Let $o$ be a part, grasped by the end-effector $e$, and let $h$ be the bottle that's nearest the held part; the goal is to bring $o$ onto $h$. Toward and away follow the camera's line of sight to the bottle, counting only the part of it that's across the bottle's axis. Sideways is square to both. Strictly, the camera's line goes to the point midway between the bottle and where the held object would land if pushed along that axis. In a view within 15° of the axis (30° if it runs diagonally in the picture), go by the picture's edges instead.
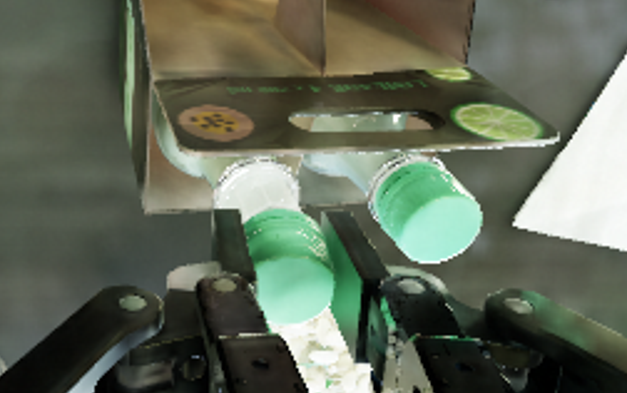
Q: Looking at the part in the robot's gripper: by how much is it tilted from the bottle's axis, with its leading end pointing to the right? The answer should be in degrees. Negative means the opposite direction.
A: 9
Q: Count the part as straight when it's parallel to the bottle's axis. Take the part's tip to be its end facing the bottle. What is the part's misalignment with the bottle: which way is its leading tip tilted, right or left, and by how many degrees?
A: Right, 9 degrees
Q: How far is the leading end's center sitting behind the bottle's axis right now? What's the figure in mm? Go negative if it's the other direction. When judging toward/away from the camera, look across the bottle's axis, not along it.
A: 1.9
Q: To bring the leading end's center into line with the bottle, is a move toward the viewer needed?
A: Yes
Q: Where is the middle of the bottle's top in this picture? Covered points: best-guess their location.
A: (272, 231)
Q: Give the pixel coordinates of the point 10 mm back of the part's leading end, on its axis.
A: (283, 269)
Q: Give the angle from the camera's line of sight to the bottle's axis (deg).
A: 42°
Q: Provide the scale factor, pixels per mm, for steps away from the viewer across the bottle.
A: 2.7
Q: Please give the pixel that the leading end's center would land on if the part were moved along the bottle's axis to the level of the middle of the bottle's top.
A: (274, 236)
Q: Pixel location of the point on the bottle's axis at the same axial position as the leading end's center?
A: (276, 239)
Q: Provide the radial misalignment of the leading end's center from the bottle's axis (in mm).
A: 1.9 mm
